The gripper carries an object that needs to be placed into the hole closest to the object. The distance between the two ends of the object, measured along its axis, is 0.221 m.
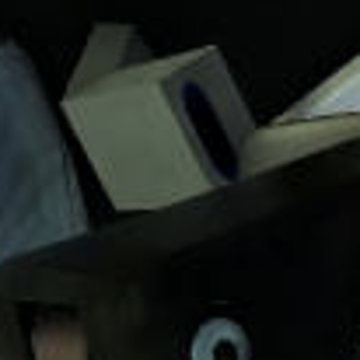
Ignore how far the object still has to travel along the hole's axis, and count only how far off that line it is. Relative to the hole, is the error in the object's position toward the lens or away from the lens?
Away from the lens
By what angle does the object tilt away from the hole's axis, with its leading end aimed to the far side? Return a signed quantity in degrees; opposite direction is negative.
-2
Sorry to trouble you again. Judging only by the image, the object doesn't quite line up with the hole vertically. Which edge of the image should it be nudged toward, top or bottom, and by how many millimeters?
Top, 10.9 mm
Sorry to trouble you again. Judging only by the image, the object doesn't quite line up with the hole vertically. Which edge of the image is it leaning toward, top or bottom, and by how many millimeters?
Bottom, 10.9 mm
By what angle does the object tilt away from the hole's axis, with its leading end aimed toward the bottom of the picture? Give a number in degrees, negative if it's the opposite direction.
4
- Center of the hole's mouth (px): (211, 132)
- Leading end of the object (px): (248, 173)
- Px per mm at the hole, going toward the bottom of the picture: 4.1
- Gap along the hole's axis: 5.4 mm
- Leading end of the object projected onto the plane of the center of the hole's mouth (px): (234, 174)
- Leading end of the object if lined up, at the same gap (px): (224, 130)
